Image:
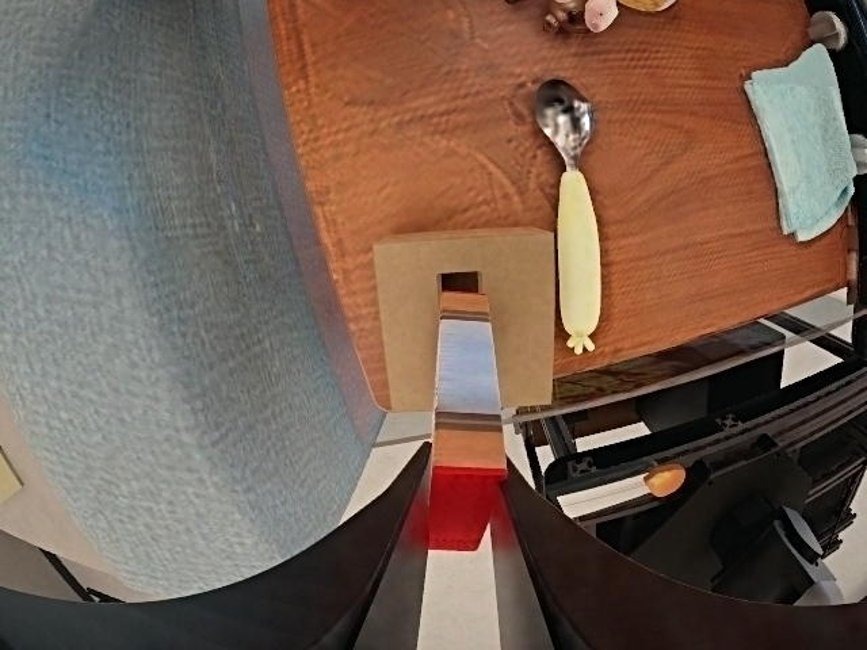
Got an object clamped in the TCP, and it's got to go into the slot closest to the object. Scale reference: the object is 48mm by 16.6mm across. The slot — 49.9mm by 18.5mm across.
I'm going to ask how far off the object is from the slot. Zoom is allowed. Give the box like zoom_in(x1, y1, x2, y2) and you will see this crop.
zoom_in(230, 180, 590, 540)
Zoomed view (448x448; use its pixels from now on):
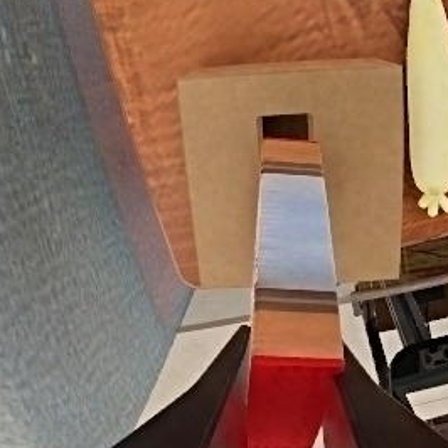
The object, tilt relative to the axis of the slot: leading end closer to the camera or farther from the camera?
Closer
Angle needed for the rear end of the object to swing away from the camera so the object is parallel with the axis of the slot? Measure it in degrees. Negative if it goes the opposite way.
-19
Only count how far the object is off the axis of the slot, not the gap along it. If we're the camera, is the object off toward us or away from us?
away from us
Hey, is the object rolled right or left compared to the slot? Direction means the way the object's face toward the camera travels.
Right
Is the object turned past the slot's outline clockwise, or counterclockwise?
clockwise
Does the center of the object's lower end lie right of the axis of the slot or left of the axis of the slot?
Left
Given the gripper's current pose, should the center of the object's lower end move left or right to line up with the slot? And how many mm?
2 mm right
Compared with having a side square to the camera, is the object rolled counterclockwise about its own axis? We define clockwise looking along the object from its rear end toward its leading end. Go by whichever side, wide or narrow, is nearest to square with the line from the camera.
No
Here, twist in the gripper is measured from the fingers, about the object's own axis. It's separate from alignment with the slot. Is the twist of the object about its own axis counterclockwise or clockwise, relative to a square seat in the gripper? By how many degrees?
6 degrees clockwise
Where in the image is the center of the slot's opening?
(288, 187)
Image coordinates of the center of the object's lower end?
(284, 202)
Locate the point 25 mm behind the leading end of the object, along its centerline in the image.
(284, 258)
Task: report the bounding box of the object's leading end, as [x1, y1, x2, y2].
[253, 135, 319, 256]
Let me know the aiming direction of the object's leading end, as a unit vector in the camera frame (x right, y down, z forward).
[0.04, -0.59, 0.81]
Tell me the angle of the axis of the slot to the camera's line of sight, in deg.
18
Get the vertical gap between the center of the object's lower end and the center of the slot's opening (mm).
10
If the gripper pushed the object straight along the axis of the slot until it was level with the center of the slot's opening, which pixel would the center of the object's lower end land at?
(283, 192)
